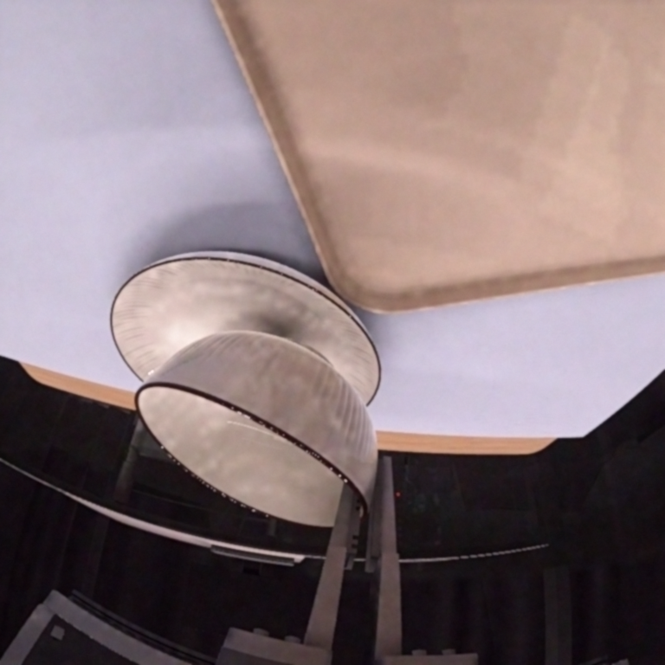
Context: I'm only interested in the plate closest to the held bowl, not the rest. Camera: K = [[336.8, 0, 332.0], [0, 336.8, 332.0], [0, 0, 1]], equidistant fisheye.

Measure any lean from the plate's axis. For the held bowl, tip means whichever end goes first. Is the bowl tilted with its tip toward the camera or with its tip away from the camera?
It's tilted 2° with its tip away from the camera.

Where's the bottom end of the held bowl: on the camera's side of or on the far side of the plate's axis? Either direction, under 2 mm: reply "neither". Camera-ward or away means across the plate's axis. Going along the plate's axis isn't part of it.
camera's side

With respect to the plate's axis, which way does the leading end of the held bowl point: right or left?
right

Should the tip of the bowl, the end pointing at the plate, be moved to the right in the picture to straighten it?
No

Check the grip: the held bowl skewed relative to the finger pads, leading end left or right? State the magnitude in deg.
right, 9°

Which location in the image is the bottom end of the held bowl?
(295, 374)

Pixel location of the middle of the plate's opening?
(237, 374)

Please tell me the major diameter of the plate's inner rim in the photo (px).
275 px

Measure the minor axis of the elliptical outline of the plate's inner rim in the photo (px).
161 px

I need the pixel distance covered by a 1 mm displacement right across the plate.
1.6

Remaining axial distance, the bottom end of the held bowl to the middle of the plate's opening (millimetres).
10.1 mm

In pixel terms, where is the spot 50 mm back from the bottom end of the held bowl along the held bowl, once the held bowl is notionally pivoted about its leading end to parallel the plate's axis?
(282, 459)

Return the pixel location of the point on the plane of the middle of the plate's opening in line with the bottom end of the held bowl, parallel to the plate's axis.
(297, 359)

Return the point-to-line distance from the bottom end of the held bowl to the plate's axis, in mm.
45.1 mm

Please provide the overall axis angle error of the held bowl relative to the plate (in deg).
16°
